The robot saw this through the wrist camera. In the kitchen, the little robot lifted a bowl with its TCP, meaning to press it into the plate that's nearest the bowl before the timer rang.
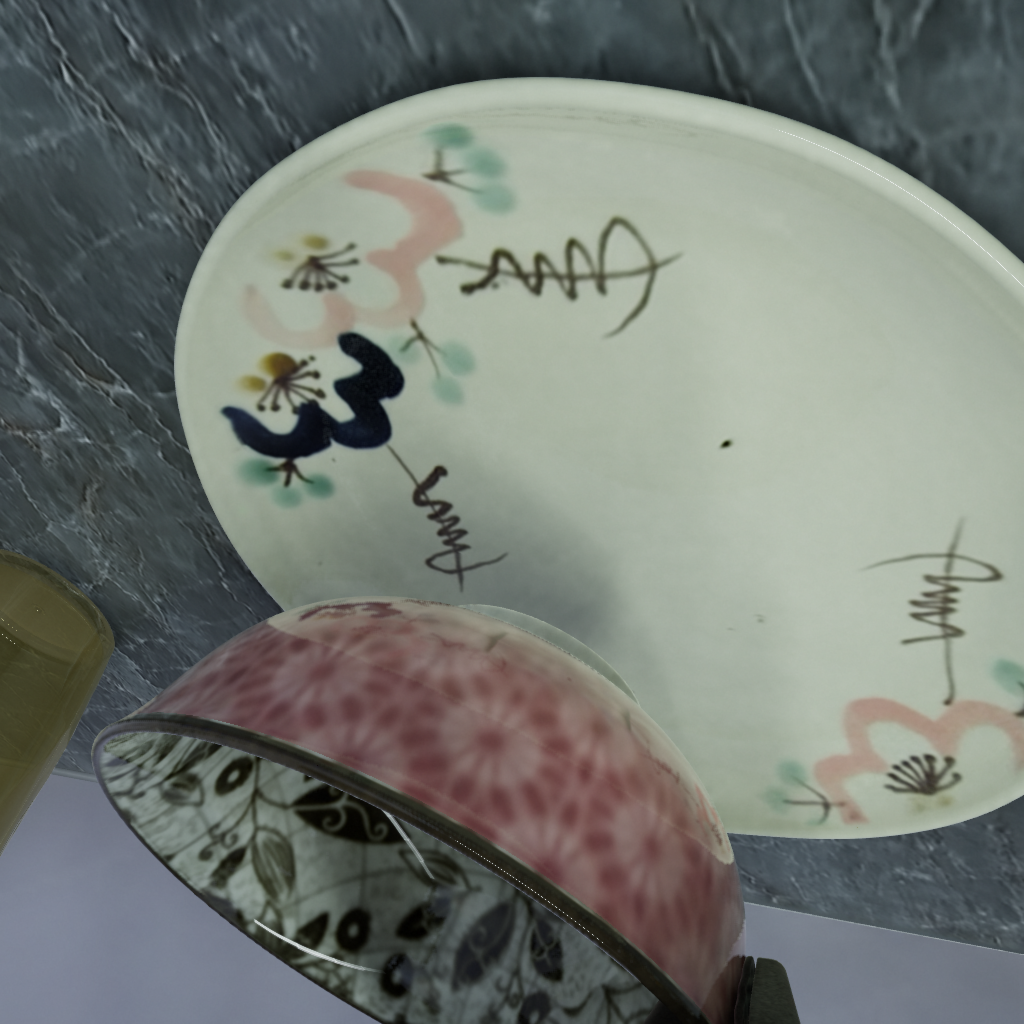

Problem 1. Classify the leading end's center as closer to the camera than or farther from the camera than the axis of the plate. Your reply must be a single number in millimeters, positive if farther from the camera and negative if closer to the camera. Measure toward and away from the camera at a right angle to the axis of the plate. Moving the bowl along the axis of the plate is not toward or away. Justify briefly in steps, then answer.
Leading end at (533, 682), plate at (602, 563)
Gap along the axis ≈ 28.0 mm
Pushed straight in, it lands at (577, 578)
Its miss has a component of 23.8 px farther from the camera
Scale that way ≈ 3.0 px/mm
Offset = 23.8 / 3.0 = 7.9 mm
Answer: 7.9
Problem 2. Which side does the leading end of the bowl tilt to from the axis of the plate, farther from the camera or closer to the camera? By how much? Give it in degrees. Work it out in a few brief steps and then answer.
Leading end at (533, 682)
50 mm back along its center line: (407, 916)
If it were straight, that would be at (432, 922)
The difference has a component of 6.8 px farther from the camera
At about 2.11 px/mm, that's 6.8 / 2.11 = 3.2 mm
Its tail end leans asin(3.2 / 50) = 4° that way, so its leading end points closer to the camera
Answer: closer, 4 degrees
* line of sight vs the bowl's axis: 62 degrees
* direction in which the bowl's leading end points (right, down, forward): [0.43, -0.69, 0.58]
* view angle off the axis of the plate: 51 degrees
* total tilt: 6 degrees
